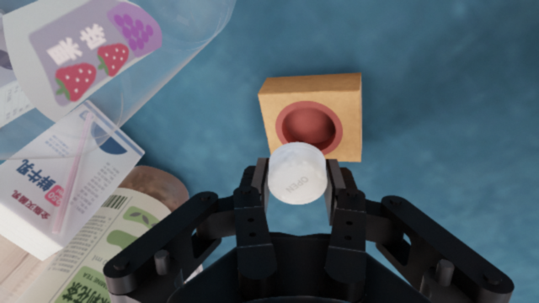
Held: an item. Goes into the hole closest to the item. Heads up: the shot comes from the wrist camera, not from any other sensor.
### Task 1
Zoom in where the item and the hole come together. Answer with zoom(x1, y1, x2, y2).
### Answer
zoom(240, 100, 380, 240)
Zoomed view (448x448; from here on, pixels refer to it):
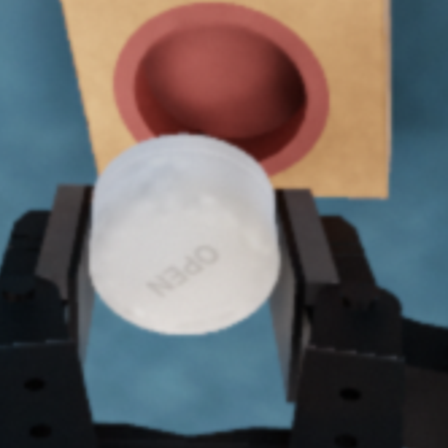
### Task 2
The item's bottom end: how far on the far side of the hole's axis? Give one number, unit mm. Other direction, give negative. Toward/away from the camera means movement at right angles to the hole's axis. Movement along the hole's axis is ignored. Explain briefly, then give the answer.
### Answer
Leading end at x=182, y=208, hole at x=218, y=97
Gap along the axis ≈ 27.2 mm
Pushed straight in, it lands at x=207, y=121
Its miss has a component of 26.1 px to the far side
Scale that way ≈ 4.07 px/mm
Offset = 26.1 / 4.07 = 6.4 mm
=> +6.4
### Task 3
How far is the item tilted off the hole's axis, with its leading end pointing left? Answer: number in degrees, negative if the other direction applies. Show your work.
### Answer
Leading end at x=182, y=208
10 mm back along its center line: x=183, y=244
If it were straight, that would be at x=172, y=244
The difference has a component of 10.5 px right
At about 5.74 px/mm, that's 10.5 / 5.74 = 1.8 mm
Its back end leans asin(1.8 / 10) = 10° that way, so its leading end points left
=> +10
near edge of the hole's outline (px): x=239, y=25
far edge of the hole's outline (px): x=200, y=162
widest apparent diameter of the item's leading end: 183 px
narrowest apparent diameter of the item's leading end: 141 px
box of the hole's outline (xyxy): [133, 22, 306, 166]
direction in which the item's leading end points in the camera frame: [0.06, -0.60, 0.80]
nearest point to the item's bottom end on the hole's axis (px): x=194, y=183
